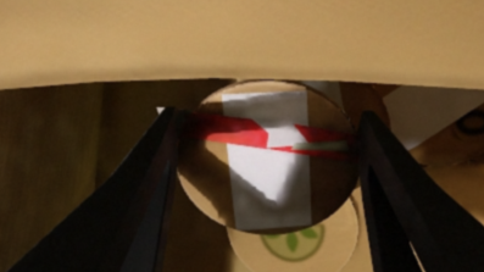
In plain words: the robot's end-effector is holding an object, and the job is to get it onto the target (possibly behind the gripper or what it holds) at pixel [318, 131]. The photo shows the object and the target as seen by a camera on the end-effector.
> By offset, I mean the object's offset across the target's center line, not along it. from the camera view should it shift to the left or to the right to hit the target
to the right
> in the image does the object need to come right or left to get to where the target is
right
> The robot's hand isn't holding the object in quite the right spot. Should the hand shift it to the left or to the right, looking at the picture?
It should shift it to the right.
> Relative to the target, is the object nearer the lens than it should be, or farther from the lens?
Nearer
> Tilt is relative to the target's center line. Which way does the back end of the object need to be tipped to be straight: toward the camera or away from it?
The back end needs to be tipped toward the camera.
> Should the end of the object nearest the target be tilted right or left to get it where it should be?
right
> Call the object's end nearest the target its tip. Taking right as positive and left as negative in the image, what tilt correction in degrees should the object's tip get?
5.9°
